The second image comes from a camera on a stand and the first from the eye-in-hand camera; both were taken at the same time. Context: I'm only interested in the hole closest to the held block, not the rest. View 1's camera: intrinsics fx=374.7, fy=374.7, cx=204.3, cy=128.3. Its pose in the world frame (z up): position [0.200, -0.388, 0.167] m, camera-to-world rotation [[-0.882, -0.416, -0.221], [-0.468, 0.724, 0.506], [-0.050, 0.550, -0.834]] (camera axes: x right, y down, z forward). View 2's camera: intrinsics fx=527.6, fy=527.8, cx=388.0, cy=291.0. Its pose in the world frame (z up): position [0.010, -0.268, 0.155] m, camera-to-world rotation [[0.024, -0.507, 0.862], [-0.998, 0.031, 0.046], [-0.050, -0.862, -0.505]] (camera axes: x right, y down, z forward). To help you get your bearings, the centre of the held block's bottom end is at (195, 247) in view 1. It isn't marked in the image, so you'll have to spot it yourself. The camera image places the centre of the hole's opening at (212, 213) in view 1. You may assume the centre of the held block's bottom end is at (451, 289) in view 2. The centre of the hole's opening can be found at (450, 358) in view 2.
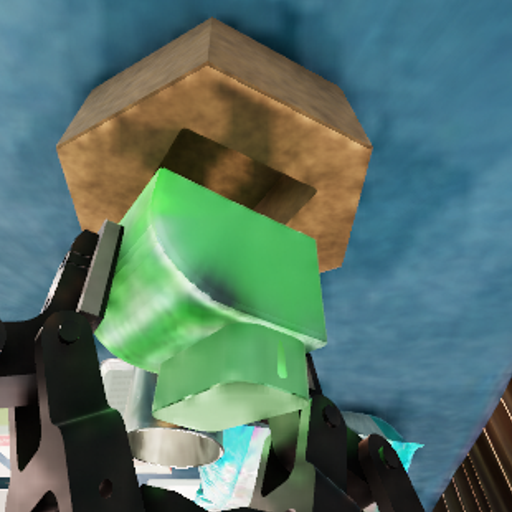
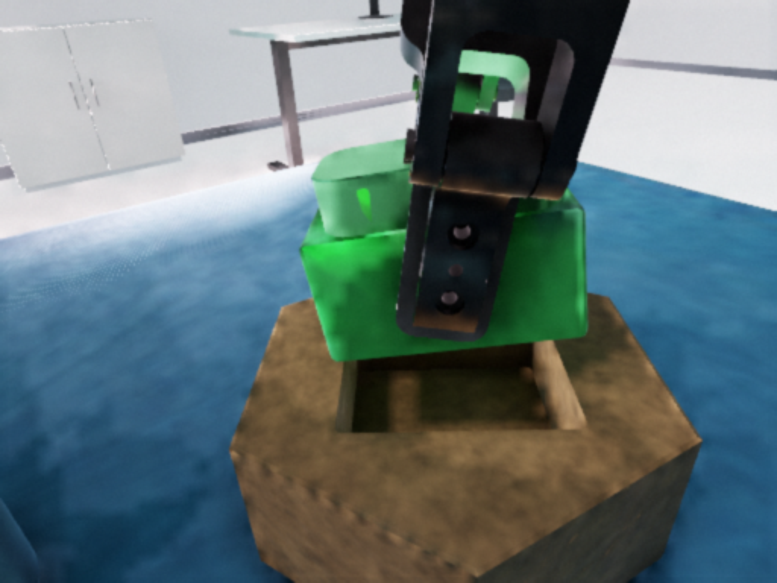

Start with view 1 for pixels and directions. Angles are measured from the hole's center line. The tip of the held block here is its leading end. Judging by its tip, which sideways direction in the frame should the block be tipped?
Left
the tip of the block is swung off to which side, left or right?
right
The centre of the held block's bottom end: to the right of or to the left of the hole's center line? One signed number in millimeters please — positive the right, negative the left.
-5.9
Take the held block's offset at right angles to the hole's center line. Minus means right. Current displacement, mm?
5.9 mm
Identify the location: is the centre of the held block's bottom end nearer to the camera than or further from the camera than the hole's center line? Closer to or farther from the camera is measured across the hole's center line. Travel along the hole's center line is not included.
nearer
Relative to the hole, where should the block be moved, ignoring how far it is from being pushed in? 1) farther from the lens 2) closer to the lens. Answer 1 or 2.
1
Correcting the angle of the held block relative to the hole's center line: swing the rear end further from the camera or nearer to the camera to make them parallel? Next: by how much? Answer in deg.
7 degrees nearer
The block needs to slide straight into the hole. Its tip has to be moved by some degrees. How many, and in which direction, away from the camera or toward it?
7 degrees, away from the camera.
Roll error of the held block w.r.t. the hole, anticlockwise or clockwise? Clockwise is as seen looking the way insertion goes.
clockwise
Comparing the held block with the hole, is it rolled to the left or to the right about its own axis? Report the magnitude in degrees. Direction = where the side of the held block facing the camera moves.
3 degrees right
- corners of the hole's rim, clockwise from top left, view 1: (182, 126), (319, 190), (234, 277), (118, 233)
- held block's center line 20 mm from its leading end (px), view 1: (188, 298)
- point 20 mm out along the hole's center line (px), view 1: (210, 250)
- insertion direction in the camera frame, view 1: [0.05, -0.55, 0.83]
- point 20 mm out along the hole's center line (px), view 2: (451, 305)
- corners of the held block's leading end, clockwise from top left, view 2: (357, 257), (544, 232), (589, 337), (329, 363)
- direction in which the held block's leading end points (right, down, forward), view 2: [0.18, 0.85, 0.50]
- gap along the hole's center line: 21.6 mm
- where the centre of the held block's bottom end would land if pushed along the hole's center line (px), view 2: (450, 346)
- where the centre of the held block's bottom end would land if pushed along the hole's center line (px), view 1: (199, 206)
